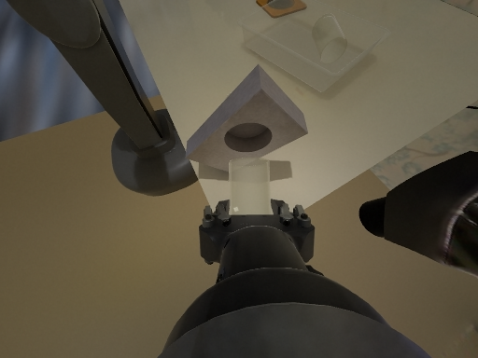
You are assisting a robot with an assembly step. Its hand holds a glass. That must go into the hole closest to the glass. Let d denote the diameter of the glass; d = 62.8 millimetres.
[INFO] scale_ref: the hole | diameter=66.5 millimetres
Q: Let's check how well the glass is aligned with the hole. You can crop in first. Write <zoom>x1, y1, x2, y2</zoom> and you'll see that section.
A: <zoom>180, 90, 330, 240</zoom>
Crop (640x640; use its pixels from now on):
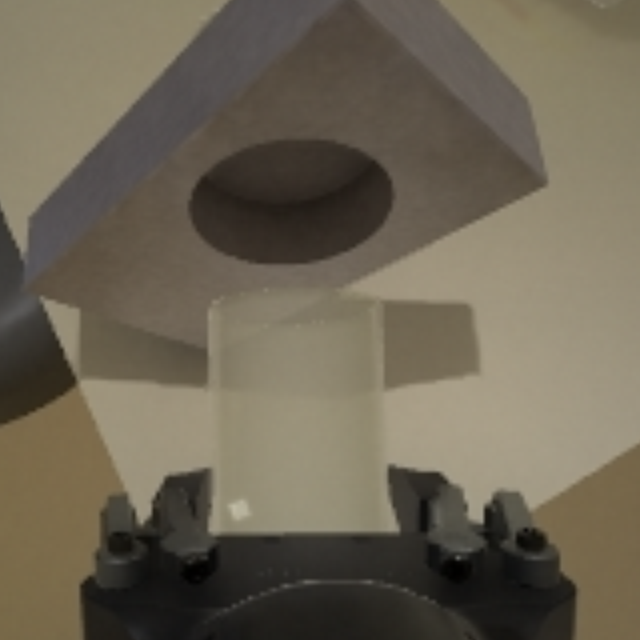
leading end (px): (294, 308)
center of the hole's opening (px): (290, 211)
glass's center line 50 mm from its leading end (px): (297, 445)
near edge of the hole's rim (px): (286, 139)
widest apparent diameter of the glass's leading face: 173 px
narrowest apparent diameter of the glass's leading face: 39 px
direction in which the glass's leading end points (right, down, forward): [-0.02, -0.99, 0.11]
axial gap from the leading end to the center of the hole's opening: 18.3 mm
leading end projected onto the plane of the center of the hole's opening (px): (291, 265)
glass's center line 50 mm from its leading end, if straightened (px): (302, 440)
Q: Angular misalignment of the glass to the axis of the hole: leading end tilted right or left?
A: right
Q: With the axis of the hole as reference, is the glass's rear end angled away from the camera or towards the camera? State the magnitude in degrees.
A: away, 15°
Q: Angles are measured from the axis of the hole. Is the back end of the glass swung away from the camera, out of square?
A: Yes
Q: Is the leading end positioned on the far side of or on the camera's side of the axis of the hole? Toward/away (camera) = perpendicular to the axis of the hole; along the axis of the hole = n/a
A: far side
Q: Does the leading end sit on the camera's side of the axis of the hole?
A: no
